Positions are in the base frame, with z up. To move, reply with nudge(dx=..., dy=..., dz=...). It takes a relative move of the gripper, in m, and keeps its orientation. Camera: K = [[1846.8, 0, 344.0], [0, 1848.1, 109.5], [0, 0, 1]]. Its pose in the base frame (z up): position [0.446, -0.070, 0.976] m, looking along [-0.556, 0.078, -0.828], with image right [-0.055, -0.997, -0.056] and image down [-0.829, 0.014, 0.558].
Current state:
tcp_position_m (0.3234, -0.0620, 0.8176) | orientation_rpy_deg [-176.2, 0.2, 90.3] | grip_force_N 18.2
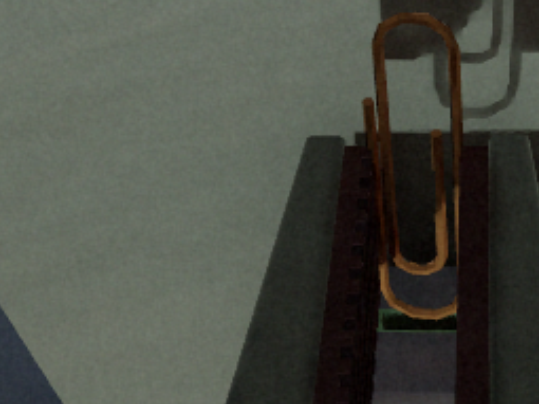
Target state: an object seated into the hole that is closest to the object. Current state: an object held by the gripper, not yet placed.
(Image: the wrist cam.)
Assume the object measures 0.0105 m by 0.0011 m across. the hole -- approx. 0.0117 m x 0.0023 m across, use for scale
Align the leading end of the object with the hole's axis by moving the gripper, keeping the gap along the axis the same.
nudge(dx=0.0005, dy=-0.0004, dz=-0.0007)
